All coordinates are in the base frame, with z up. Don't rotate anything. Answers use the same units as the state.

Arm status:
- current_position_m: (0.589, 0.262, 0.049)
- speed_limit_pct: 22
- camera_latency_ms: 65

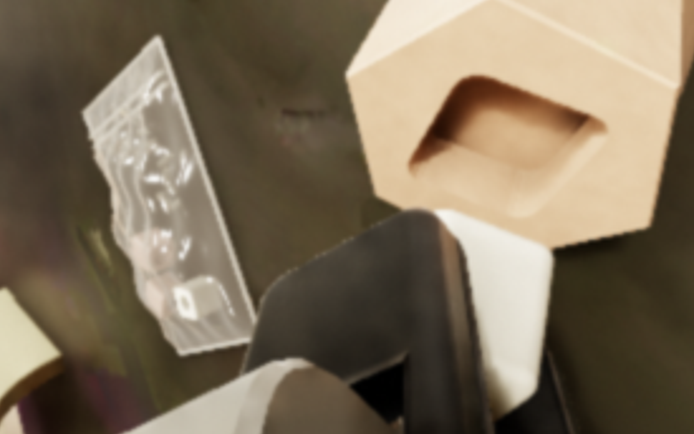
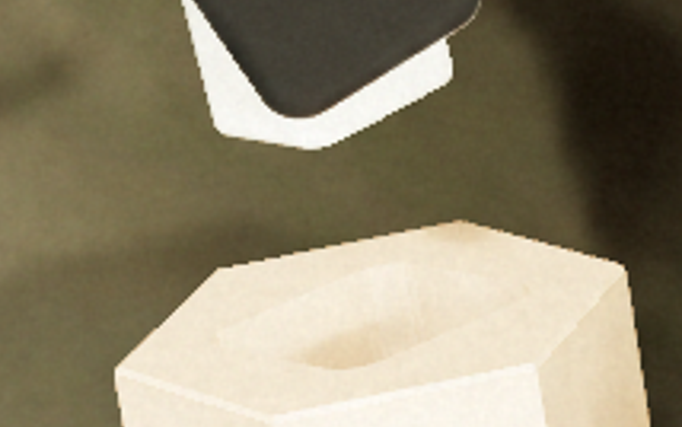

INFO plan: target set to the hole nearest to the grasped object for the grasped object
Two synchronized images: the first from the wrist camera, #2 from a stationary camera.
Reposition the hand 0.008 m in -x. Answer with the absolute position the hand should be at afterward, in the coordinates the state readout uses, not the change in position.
(0.581, 0.262, 0.049)
